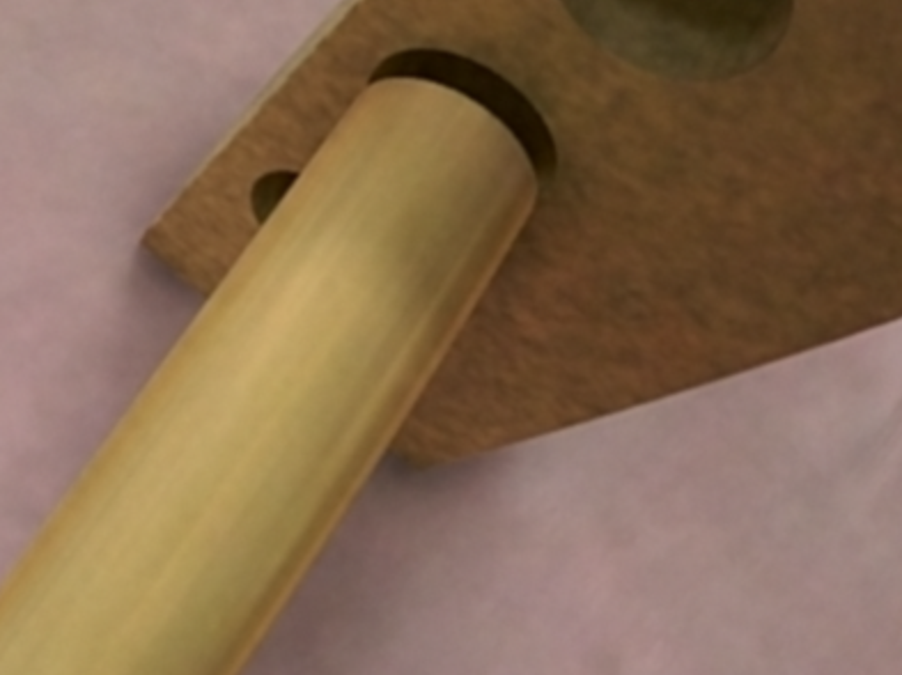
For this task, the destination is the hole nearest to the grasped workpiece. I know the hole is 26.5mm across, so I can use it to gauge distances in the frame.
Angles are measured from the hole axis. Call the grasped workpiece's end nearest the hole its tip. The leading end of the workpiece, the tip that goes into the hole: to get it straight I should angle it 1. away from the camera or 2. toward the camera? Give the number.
1
